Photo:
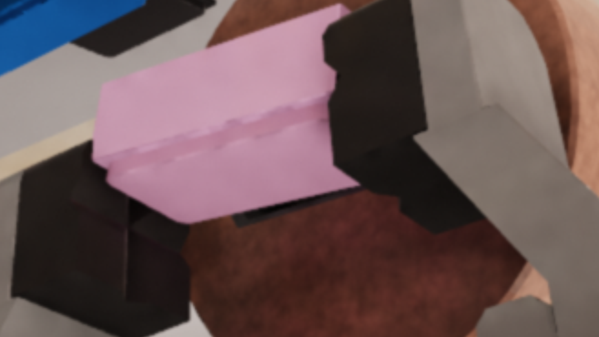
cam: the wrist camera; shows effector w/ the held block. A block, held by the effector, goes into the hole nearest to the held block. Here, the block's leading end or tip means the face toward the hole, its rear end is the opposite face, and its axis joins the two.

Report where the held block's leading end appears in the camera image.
x=297, y=158

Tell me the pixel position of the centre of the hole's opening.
x=341, y=138

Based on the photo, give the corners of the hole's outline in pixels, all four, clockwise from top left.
x=236, y=126, x=456, y=43, x=469, y=152, x=239, y=222

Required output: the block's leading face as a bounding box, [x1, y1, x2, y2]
[186, 77, 425, 226]

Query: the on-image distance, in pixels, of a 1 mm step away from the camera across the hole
6.4

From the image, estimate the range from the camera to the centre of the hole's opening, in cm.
13.2 cm

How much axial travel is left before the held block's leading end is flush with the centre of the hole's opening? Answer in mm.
9.2 mm

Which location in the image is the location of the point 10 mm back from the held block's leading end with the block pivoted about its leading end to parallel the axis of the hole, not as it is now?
x=235, y=135

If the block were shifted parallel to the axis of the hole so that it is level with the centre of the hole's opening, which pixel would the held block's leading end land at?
x=347, y=176

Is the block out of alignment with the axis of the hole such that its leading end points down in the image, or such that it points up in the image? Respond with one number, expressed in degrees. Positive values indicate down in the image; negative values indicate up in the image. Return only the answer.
10

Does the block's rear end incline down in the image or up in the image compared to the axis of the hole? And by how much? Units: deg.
10° up

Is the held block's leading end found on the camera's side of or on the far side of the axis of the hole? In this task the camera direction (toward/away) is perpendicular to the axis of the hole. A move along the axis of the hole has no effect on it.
Camera's side

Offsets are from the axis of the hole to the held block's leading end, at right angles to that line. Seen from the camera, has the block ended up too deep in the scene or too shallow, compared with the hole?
Too shallow

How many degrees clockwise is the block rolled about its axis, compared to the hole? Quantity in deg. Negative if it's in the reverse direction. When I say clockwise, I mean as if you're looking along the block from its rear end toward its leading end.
2

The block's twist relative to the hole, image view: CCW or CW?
CW

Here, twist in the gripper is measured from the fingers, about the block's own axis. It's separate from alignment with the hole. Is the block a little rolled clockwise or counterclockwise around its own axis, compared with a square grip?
Clockwise
